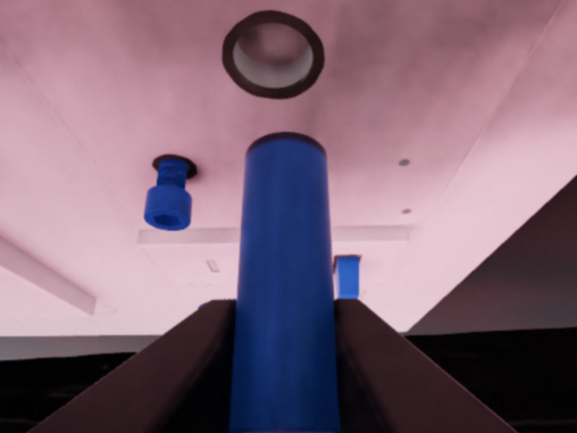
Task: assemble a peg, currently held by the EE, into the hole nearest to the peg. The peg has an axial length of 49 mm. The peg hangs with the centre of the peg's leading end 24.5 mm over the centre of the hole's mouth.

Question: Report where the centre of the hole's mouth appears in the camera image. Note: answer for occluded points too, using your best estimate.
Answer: x=273, y=60

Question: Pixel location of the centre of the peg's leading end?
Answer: x=285, y=159

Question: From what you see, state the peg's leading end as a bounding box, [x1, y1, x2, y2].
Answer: [244, 129, 326, 183]

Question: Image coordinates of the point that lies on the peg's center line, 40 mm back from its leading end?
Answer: x=286, y=367

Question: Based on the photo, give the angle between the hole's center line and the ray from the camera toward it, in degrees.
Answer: 40.6°

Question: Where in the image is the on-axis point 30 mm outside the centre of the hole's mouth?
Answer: x=271, y=177

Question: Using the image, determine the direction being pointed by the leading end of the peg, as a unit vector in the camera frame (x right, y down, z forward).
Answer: [-0.01, -0.91, 0.42]

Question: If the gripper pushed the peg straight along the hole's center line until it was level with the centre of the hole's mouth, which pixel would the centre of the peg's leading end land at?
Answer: x=285, y=67

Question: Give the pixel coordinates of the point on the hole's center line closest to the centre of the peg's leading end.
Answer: x=271, y=153

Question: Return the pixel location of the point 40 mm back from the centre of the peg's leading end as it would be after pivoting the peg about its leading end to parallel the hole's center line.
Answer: x=286, y=368

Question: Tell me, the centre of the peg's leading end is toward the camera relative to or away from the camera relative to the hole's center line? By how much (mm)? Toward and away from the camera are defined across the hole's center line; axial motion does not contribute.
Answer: Away, 1.7 mm

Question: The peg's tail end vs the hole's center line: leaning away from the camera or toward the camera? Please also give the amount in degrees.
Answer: Toward, 2.2°

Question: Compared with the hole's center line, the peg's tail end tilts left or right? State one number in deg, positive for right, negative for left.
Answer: -0.1
